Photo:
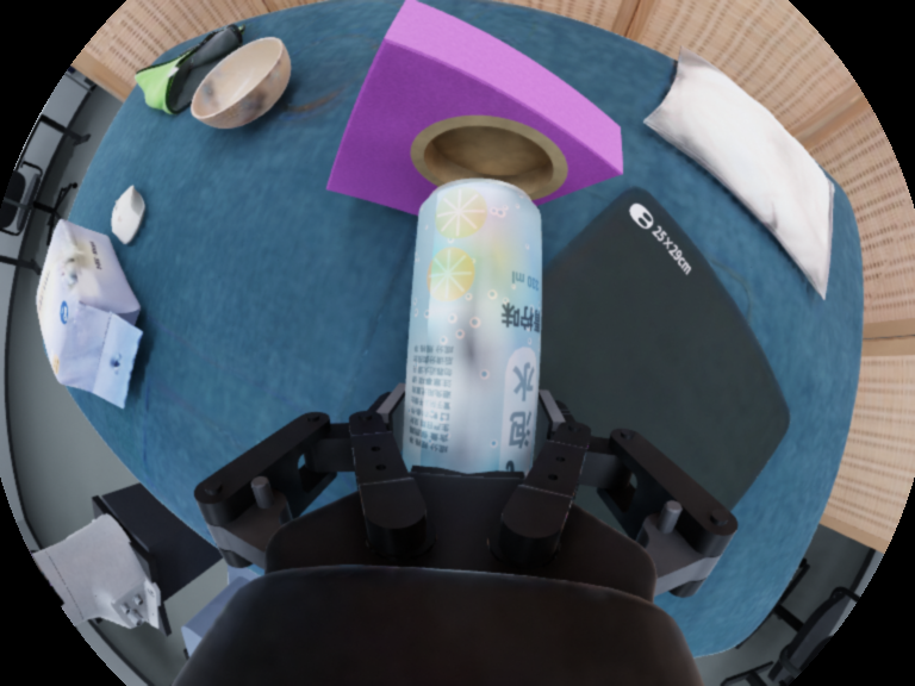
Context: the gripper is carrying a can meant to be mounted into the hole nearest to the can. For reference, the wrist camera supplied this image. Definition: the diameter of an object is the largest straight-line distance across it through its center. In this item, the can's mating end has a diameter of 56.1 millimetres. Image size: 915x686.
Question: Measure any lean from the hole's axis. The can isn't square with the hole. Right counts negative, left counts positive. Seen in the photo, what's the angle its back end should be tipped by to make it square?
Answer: 6°
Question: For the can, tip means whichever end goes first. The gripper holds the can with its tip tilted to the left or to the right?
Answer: The tip is tilted to the left.
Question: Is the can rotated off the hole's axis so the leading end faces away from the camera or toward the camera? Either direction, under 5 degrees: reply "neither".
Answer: neither
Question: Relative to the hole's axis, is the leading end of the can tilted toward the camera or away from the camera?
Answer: Away
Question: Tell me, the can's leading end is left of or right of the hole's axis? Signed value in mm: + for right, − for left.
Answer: -1
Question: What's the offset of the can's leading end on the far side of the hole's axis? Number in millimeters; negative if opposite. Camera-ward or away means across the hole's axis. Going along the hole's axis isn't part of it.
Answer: +5
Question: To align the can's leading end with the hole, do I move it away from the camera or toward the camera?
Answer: Toward
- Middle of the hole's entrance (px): (487, 166)
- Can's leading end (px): (480, 204)
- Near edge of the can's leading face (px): (484, 177)
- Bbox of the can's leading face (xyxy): [427, 177, 532, 225]
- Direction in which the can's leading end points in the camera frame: [0.06, -1.00, 0.06]
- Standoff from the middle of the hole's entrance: 19 mm
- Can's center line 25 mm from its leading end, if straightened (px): (472, 254)
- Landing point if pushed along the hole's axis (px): (485, 171)
